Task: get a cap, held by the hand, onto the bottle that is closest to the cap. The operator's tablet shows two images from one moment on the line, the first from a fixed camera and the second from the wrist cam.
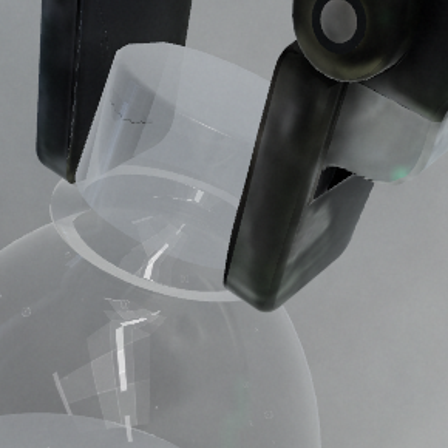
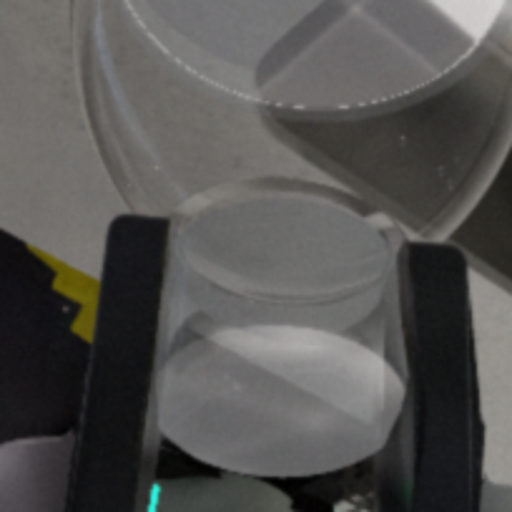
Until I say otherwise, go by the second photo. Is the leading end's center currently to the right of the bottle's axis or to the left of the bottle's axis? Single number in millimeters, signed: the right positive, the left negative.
0

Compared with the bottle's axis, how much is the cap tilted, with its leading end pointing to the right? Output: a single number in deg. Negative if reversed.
-3

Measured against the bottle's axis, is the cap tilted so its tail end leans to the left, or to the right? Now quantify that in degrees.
Right, 3°

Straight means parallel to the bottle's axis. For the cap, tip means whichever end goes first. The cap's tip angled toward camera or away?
away

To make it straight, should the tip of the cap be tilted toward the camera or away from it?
The tip should be tilted 5° toward the camera.

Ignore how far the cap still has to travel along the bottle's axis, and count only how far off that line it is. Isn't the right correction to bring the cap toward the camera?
No

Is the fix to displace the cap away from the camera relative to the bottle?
Yes
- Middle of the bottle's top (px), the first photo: (175, 221)
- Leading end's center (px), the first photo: (182, 210)
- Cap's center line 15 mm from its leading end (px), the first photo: (221, 112)
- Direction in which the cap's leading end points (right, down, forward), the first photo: [-0.42, 0.79, 0.45]
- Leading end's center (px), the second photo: (281, 286)
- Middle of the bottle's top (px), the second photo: (281, 279)
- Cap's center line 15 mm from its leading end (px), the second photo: (278, 386)
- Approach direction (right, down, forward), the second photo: [0.07, -0.74, 0.67]
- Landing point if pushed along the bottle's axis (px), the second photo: (282, 275)
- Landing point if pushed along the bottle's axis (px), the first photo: (179, 220)

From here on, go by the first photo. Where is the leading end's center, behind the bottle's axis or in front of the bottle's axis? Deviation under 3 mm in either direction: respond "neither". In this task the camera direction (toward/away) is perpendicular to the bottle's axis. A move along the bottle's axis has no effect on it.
neither

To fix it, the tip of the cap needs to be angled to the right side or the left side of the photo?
It needs to be angled to the right side.

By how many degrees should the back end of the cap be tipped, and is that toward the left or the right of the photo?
5°, toward the left.
